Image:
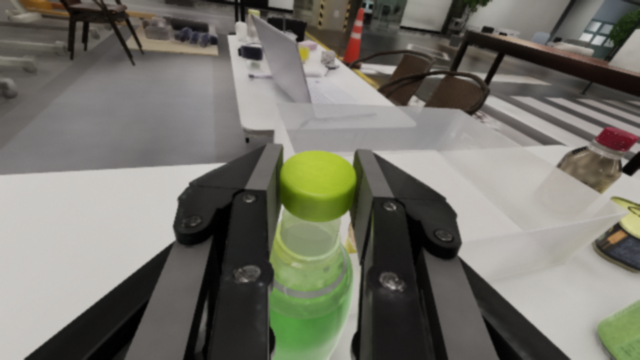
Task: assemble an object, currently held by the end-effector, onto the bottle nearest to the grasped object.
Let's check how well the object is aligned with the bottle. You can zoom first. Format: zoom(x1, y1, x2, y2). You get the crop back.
zoom(250, 120, 380, 250)
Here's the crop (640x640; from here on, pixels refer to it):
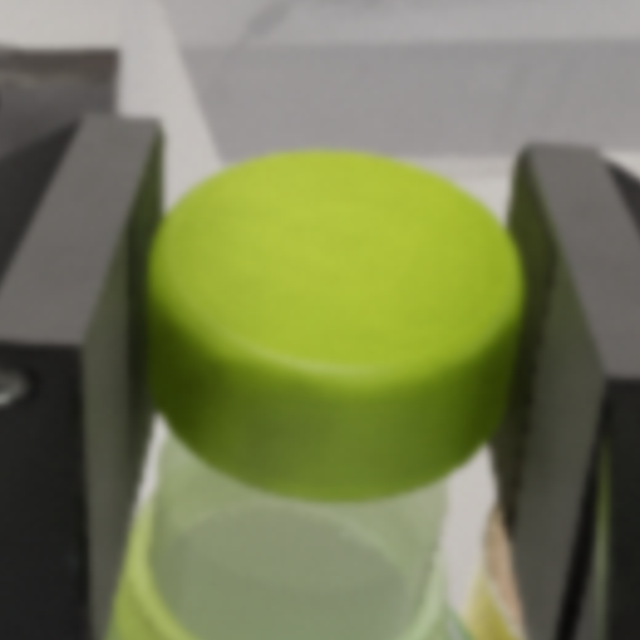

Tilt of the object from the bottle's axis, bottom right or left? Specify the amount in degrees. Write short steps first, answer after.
Bottom at (328, 364)
10 mm back along its center line: (337, 271)
If it were straight, that would be at (346, 268)
The difference has a component of 8.6 px left
At about 12.75 px/mm, that's 8.6 / 12.75 = 0.7 mm
Its tail end leans asin(0.7 / 10) = 4° that way, so its bottom points right
Answer: Right, 4°

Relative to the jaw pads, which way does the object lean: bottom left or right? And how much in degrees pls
0°

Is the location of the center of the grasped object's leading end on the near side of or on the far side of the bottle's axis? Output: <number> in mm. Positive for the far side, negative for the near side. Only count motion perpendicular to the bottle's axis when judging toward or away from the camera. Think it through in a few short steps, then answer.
Bottom at (328, 364), bottle at (304, 474)
Gap along the axis ≈ 11.2 mm
Pushed straight on, it lands at (311, 459)
Its miss has a component of 15.4 px to the far side
Scale that way ≈ 8.07 px/mm
Offset = 15.4 / 8.07 = 1.9 mm
Answer: 1.9

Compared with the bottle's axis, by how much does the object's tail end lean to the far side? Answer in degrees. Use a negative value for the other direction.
-3

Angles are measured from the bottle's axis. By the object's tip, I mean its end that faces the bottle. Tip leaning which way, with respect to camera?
Away from the camera.

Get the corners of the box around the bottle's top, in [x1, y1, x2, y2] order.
[157, 376, 449, 591]

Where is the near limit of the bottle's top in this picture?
(283, 589)

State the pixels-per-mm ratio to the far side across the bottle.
8.2

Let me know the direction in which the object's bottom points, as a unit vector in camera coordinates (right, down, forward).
[-0.07, 0.76, 0.64]
